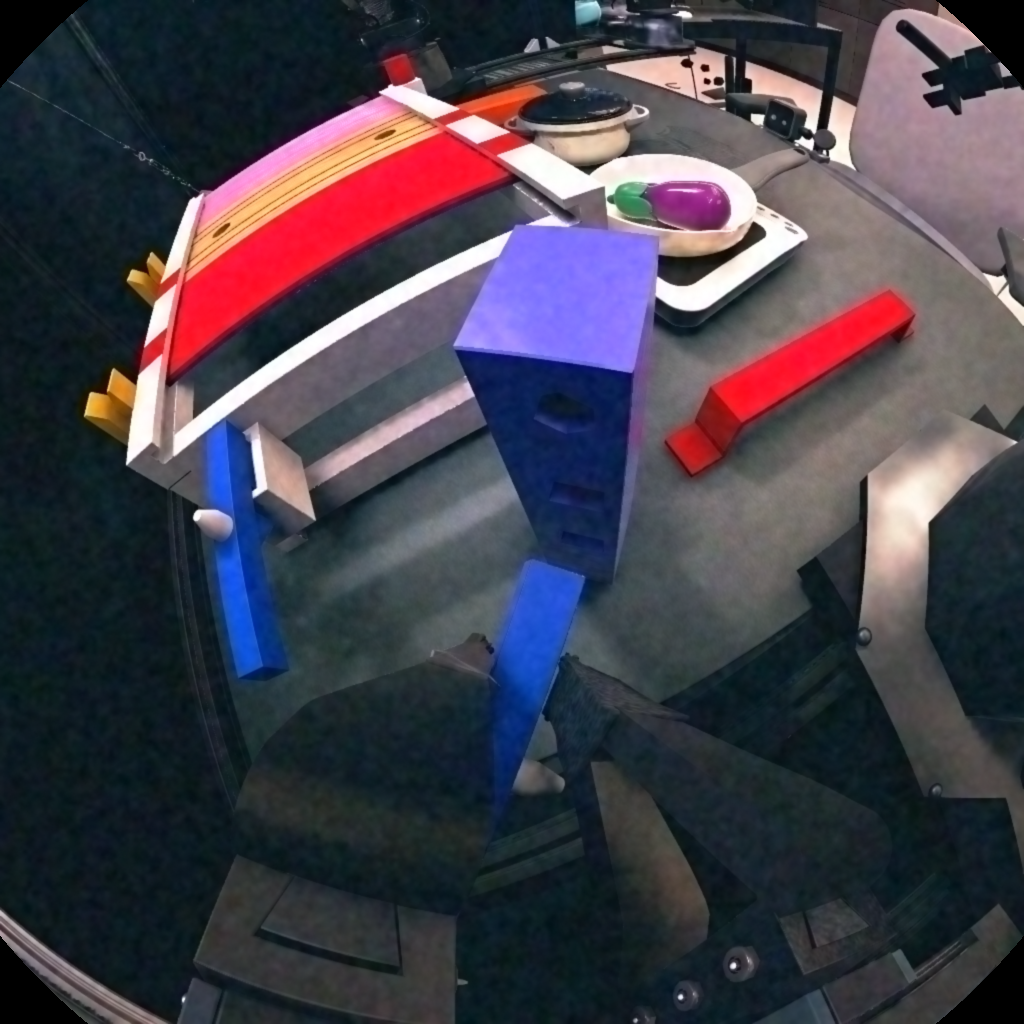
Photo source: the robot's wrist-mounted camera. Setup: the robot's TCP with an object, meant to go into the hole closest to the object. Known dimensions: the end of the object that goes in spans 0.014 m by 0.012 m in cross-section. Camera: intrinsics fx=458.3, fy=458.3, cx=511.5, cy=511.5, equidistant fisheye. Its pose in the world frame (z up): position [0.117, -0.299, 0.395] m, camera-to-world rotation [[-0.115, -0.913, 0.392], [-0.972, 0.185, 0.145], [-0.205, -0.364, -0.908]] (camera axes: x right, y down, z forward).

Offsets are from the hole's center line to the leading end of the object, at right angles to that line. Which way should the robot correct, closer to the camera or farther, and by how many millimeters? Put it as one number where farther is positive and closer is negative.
+10 mm
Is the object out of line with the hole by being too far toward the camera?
Yes
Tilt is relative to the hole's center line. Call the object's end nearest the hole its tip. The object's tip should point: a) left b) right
a
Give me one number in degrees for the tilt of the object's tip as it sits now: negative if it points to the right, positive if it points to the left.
-1.8°
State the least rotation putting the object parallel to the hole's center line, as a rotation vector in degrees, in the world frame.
[2, 5, 3]
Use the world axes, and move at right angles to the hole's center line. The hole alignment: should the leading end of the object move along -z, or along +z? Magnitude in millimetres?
-z, 10 mm
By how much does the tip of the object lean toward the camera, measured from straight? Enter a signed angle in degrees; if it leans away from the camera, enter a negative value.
6.3°
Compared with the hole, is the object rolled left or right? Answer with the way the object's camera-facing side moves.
Right
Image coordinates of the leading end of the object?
[554, 568]
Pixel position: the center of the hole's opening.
[574, 496]
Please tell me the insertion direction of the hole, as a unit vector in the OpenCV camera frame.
[0.30, -0.91, 0.30]
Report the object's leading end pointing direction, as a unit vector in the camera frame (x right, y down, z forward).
[0.32, -0.93, 0.19]
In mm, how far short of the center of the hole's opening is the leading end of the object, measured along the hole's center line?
24 mm
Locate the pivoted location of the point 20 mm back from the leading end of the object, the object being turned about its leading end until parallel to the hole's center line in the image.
[531, 645]
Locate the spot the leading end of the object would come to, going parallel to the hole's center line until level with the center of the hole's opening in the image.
[578, 483]
